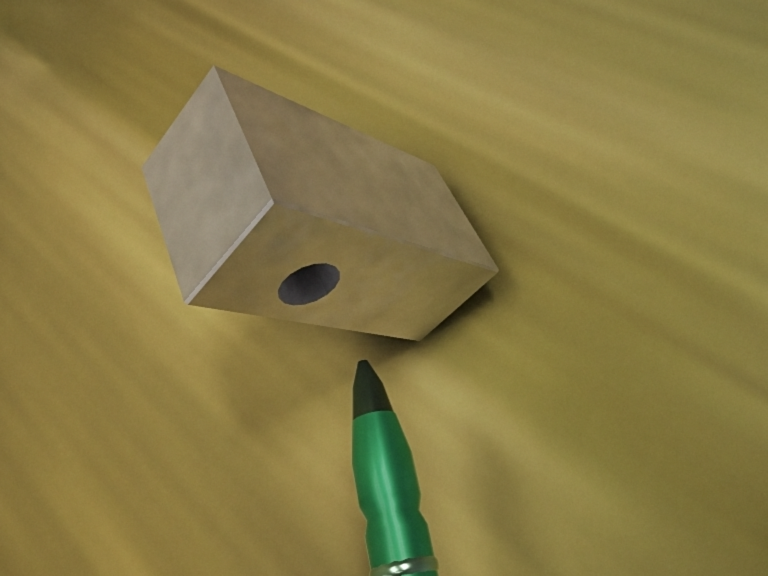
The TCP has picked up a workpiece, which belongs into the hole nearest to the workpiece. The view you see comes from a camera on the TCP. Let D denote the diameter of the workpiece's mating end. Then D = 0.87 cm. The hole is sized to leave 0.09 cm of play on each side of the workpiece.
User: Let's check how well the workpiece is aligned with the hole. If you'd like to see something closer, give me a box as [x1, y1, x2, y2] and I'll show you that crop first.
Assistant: [100, 116, 560, 576]
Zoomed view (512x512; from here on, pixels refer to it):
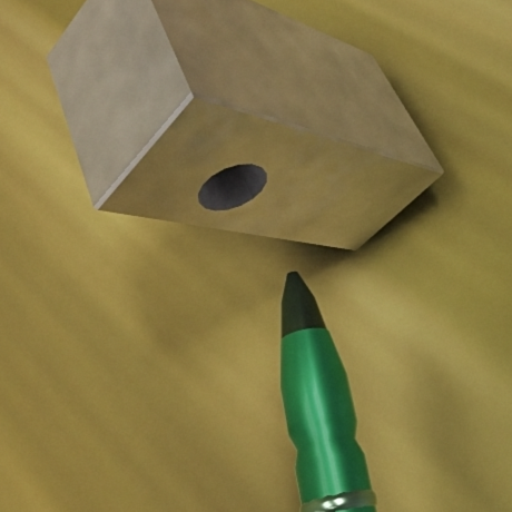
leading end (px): x=292, y=273
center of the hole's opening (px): x=233, y=188
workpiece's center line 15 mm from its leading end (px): x=313, y=381
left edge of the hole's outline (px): x=199, y=202
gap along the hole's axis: 15 mm
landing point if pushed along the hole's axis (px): x=253, y=187
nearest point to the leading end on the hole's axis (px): x=271, y=276
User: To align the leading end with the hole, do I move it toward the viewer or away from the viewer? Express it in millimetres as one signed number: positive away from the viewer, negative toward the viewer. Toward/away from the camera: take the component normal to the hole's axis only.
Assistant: -2
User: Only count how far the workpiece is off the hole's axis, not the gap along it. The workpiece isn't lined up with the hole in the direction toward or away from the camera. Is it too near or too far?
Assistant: Too far
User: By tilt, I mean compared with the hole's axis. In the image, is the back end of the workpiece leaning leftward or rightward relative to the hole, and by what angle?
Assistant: Leftward, 12.2°
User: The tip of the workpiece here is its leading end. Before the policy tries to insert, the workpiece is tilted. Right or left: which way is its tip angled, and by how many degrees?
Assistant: Right, 12.2 degrees
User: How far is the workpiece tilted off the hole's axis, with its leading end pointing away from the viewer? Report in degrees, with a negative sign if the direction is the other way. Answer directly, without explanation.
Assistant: -4.3
